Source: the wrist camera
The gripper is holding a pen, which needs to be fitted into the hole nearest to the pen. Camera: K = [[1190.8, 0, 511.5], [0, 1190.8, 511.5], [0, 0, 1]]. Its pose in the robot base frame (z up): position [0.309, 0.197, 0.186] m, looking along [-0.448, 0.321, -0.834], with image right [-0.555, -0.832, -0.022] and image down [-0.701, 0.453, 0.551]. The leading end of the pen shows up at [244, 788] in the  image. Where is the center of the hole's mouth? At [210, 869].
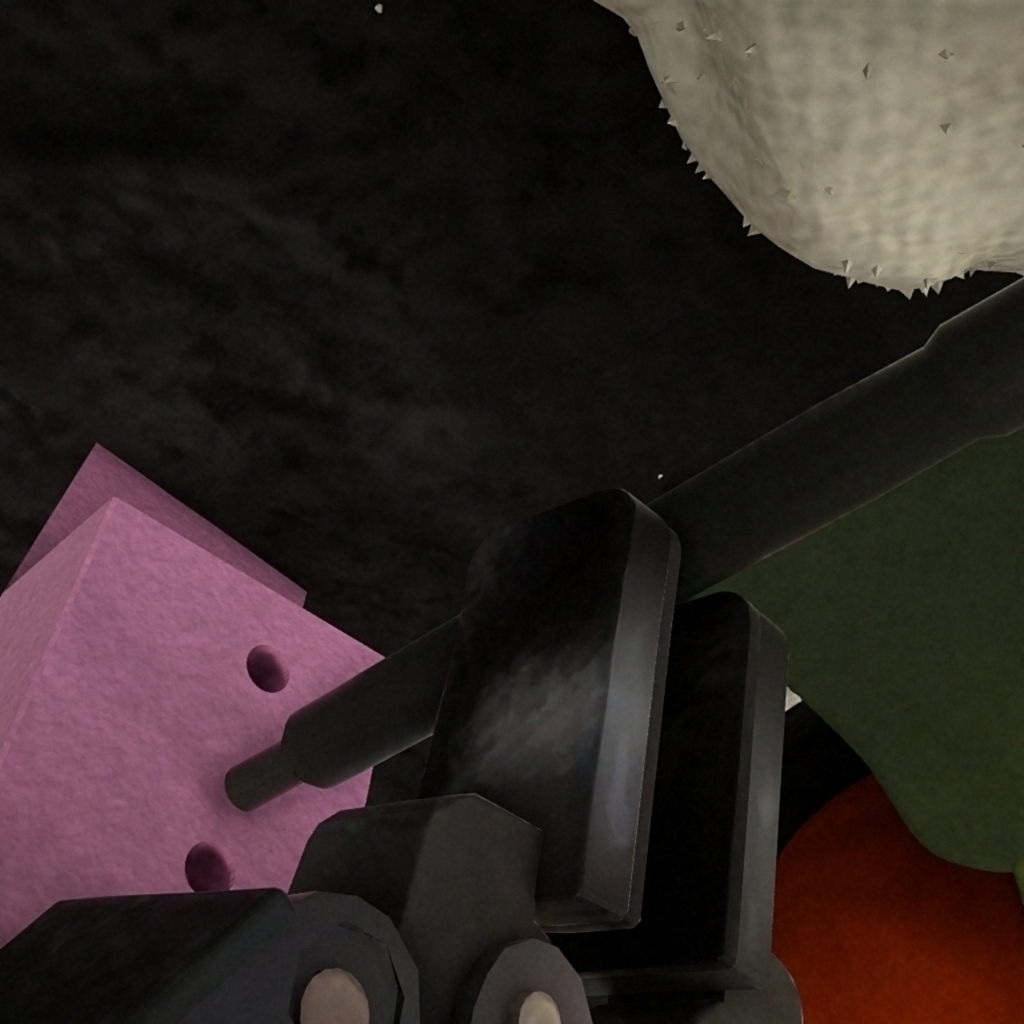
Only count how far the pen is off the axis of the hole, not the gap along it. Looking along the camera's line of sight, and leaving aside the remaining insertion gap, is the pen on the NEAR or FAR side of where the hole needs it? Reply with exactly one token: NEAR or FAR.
FAR
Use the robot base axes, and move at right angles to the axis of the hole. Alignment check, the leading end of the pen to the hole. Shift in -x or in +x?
-x
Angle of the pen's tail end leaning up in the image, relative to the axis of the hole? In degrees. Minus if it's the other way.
2
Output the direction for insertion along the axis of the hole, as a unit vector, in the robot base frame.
[-0.18, 0.95, -0.24]
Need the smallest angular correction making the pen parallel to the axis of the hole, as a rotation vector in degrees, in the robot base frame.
[-8, -1, 4]
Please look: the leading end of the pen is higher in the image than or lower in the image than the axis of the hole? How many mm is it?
Higher, 7.0 mm
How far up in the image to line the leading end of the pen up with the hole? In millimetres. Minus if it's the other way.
-7.0
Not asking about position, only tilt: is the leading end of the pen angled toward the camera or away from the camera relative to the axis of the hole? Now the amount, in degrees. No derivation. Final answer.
Toward, 8°
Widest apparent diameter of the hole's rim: 59 px
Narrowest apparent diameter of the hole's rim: 50 px
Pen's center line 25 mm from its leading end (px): [387, 708]
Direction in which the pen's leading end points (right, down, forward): [-0.75, 0.47, 0.46]
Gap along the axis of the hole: 5.6 mm
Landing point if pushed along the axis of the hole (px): [219, 801]
